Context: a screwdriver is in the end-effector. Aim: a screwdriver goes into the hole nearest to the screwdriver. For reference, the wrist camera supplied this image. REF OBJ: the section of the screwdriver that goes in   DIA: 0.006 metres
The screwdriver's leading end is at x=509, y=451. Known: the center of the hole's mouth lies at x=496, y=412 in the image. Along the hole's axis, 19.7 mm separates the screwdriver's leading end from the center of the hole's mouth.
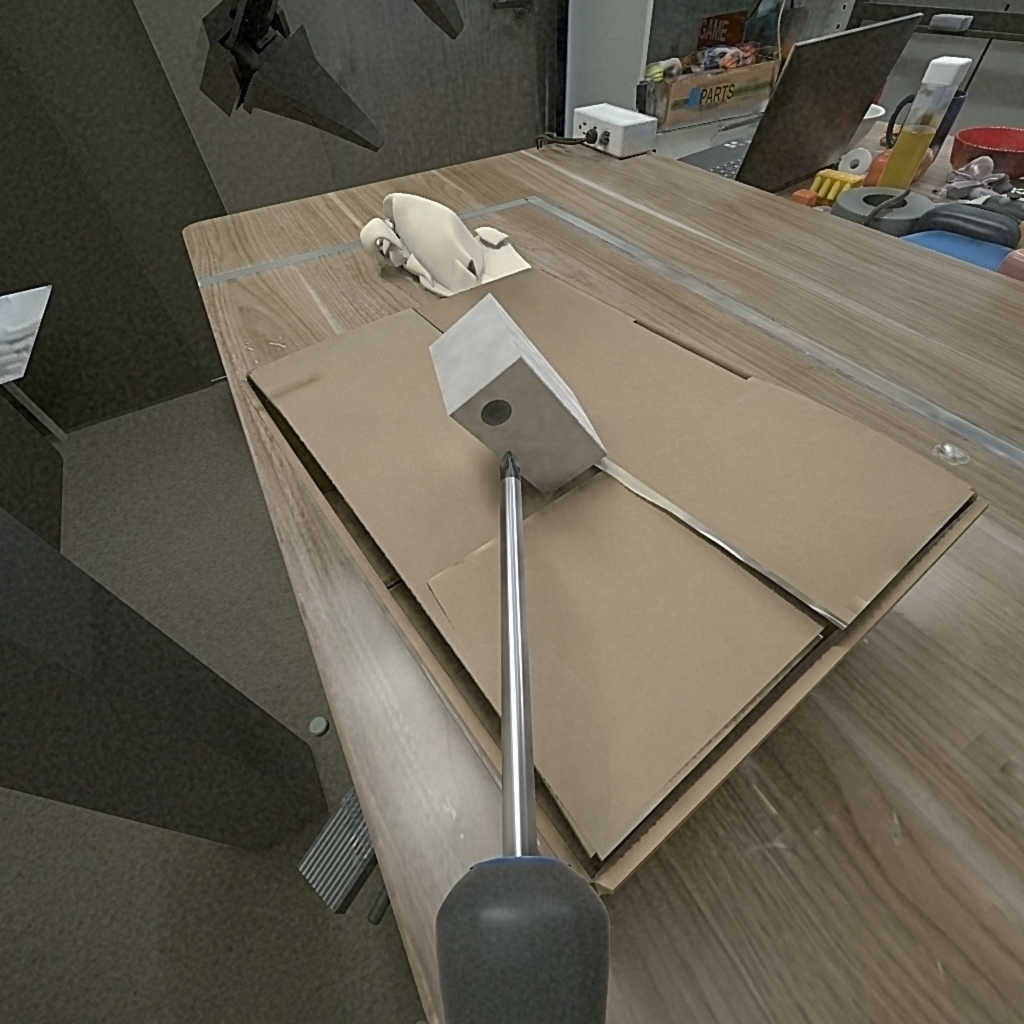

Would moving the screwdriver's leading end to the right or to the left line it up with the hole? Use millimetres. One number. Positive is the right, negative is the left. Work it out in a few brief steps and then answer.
Leading end at x=509, y=451, hole at x=496, y=412
Gap along the axis ≈ 19.7 mm
Pushed straight in, it lands at x=494, y=412
Its miss has a component of 1.6 px to the left
Scale that way ≈ 3.04 px/mm
Offset = 1.6 / 3.04 = 0.5 mm
Final answer: 0.5
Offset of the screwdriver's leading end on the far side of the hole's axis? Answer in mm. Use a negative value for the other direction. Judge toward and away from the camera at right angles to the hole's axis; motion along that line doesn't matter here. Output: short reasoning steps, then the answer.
Leading end at x=509, y=451, hole at x=496, y=412
Gap along the axis ≈ 19.7 mm
Pushed straight in, it lands at x=494, y=412
Its miss has a component of 1.4 px nearer to the camera
Scale that way ≈ 2.38 px/mm
Offset = 1.4 / 2.38 = 0.6 mm
Final answer: -0.6
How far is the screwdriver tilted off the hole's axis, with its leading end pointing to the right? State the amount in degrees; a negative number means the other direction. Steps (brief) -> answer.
Leading end at x=509, y=451
50 mm back along its center line: x=513, y=592
If it were straight, that would be at x=561, y=588
The difference has a component of 46.5 px to the left
At about 4.19 px/mm, that's 46.5 / 4.19 = 11.1 mm
Its tail end leans asin(11.1 / 50) = 13° that way, so its leading end points to the right
Final answer: 13
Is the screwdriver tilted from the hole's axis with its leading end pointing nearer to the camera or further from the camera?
further
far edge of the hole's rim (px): x=500, y=424
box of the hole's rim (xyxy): [480, 399, 511, 425]
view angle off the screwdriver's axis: 42°
